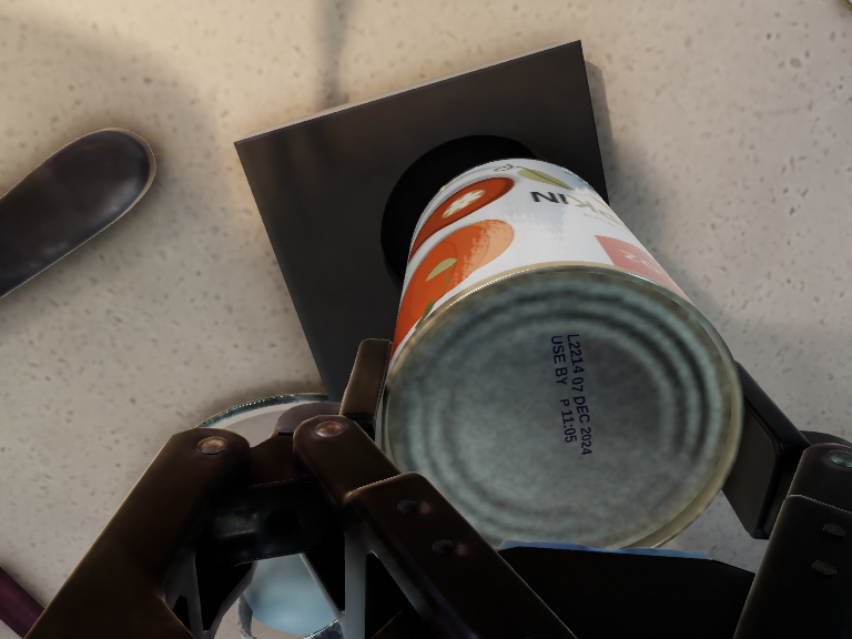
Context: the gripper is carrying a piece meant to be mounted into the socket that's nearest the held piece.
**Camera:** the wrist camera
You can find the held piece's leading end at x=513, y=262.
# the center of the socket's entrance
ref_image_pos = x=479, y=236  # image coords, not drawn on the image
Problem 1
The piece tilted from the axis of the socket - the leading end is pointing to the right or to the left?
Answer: Right

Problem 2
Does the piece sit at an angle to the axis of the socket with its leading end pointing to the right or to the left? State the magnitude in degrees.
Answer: Right, 8°

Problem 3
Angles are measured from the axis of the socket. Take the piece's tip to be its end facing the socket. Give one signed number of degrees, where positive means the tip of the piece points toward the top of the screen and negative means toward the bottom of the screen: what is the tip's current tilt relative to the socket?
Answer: 3

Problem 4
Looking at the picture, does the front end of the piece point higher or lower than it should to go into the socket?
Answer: higher

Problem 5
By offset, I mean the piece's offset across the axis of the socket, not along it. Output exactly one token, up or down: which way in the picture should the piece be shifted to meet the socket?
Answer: up

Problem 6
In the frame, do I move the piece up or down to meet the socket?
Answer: up
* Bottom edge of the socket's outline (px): x=476, y=328
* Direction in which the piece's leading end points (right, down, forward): [0.03, -0.39, 0.92]
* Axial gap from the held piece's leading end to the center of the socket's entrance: 20 mm
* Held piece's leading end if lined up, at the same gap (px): x=489, y=250
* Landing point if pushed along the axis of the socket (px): x=501, y=247
